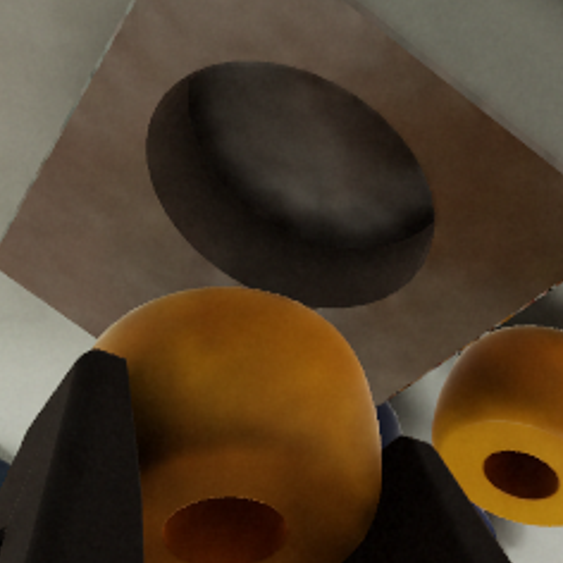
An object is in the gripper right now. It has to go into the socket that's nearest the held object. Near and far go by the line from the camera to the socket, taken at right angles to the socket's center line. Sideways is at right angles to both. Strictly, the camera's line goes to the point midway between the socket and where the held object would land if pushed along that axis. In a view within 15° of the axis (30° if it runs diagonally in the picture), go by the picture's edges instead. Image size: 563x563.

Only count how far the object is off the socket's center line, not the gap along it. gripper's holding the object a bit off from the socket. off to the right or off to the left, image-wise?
to the right
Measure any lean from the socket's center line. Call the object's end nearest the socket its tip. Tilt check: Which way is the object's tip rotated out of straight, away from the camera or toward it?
The tip is rotated 12.2° away from the camera.
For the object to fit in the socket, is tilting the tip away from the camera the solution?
No
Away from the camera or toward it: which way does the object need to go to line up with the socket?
toward
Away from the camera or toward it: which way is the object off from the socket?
away
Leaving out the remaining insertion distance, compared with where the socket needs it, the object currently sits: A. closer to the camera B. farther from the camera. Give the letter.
B
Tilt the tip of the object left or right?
Right
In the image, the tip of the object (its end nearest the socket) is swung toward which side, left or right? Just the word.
left
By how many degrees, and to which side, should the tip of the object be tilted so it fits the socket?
22.6° to the right
